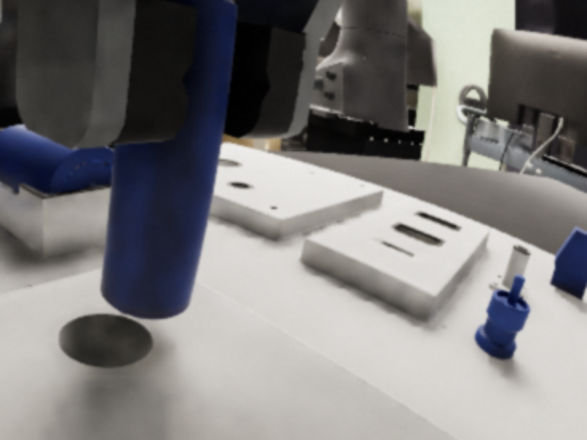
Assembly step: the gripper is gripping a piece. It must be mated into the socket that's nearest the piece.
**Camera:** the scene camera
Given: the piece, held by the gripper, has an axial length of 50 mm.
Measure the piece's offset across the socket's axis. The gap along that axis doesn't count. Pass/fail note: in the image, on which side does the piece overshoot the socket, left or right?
Right
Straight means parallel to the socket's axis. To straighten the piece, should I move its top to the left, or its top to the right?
Top to the left
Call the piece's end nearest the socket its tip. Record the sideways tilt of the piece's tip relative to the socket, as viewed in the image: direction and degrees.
Left, 4°
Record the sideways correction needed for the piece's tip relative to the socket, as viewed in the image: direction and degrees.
Right, 4°
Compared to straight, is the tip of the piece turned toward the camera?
No
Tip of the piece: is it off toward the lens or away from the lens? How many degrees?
Away from the lens, 5°
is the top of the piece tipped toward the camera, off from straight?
yes
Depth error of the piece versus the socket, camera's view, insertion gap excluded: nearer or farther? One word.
farther
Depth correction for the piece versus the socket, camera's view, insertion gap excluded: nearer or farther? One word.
nearer
